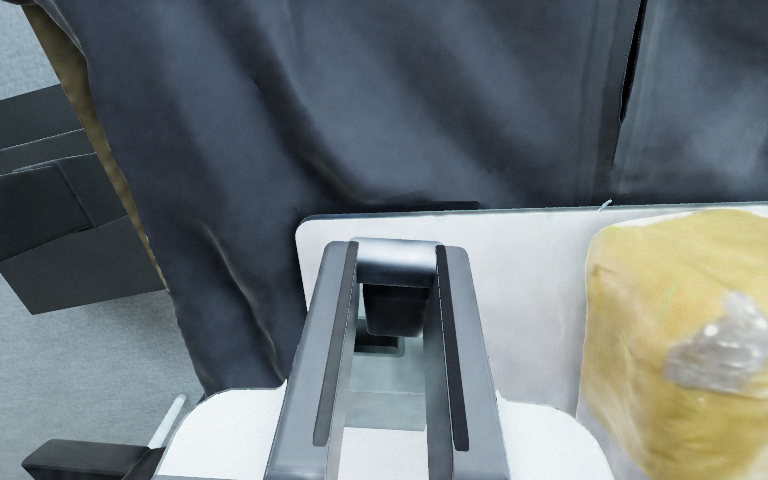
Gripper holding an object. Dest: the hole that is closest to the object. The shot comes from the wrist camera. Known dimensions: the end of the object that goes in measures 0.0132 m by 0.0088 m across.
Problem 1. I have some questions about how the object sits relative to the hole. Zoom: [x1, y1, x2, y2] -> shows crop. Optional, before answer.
[310, 210, 520, 420]
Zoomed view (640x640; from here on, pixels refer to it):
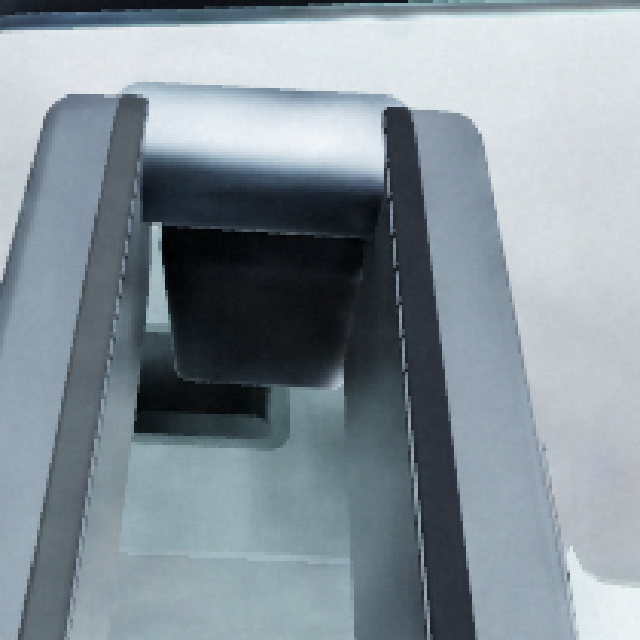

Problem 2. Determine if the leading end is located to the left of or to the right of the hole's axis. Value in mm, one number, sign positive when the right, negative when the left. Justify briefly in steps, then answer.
Leading end at [260, 342], hole at [193, 383]
Gap along the axis ≈ 12.6 mm
Pushed straight in, it lands at [258, 423]
Its miss has a component of 64.6 px to the right
Scale that way ≈ 11.39 px/mm
Offset = 64.6 / 11.39 = 5.7 mm
Final answer: 5.7

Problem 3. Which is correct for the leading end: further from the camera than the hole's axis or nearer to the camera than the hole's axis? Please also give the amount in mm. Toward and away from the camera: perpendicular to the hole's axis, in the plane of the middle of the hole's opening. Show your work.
Leading end at [260, 342], hole at [193, 383]
Gap along the axis ≈ 12.6 mm
Pushed straight in, it lands at [258, 423]
Its miss has a component of 41.7 px nearer to the camera
Scale that way ≈ 10.4 px/mm
Offset = 41.7 / 10.4 = 4.0 mm
Final answer: nearer, 4.0 mm

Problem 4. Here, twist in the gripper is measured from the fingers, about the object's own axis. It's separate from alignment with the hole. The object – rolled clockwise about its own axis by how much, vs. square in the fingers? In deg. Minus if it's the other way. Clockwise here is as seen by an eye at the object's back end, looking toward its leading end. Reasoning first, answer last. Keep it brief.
Across its leading end, its midline runs from [176, 337] to [345, 348]
Square in the fingers, that would run from [176, 339] to [344, 346]
So it's rolled about 1° clockwise
Final answer: 1

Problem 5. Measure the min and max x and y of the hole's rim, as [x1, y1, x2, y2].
[104, 330, 275, 439]

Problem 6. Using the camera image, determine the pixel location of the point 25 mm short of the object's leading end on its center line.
[267, 124]

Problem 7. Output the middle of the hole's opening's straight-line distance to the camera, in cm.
9.4 cm

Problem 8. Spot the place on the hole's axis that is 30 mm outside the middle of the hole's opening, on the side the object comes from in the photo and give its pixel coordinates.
[179, 153]

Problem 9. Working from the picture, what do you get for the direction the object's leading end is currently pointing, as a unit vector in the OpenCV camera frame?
[0.01, 0.70, 0.71]

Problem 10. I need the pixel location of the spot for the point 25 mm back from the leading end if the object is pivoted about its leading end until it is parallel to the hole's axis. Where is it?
[266, 115]
